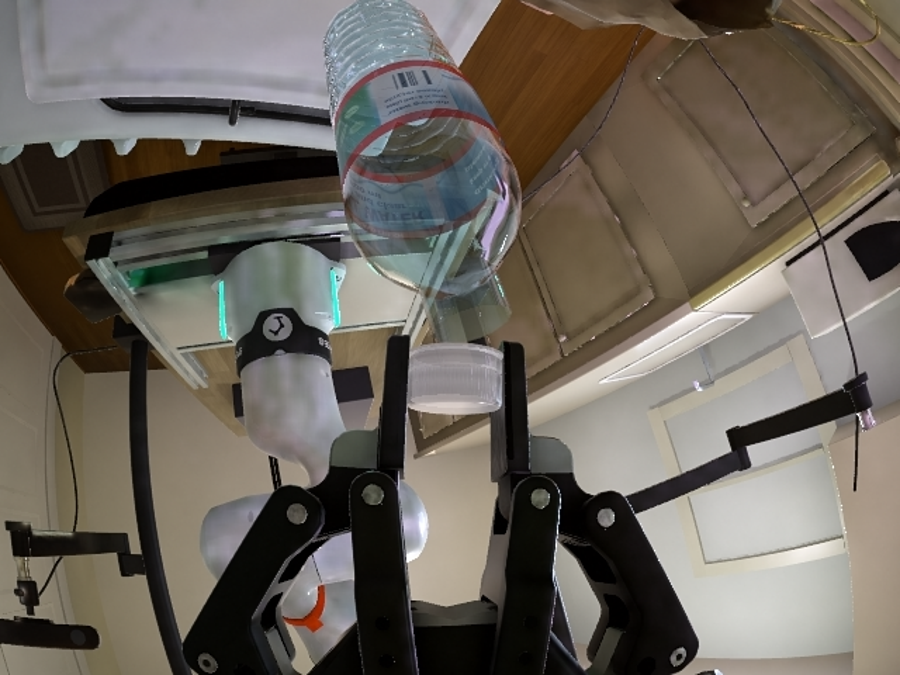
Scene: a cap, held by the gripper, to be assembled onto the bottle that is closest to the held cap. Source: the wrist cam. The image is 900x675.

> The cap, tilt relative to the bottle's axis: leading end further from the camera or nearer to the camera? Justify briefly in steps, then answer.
If it were straight, the cap would be seen about 72° from end-on
It's seen about 75° from end-on
Its rear end leans 75 - 72 = 3° further from the camera, so its leading end points nearer to the camera
=> nearer

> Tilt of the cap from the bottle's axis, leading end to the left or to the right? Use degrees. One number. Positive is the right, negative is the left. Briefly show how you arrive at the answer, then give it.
Leading end at x=454, y=357
10 mm back along its center line: x=454, y=391
If it were straight, that would be at x=464, y=389
The difference has a component of 9.9 px to the left
At about 3.57 px/mm, that's 9.9 / 3.57 = 2.8 mm
Its rear end leans asin(2.8 / 10) = 16° that way, so its leading end points to the right
=> 16
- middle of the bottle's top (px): x=472, y=325
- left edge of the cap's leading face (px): x=406, y=357
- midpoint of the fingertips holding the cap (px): x=453, y=353
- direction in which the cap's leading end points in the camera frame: [0.02, -0.95, 0.31]
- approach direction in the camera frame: [-0.25, -0.90, 0.36]
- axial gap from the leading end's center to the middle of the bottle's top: 8.2 mm
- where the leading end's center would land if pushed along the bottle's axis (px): x=447, y=331
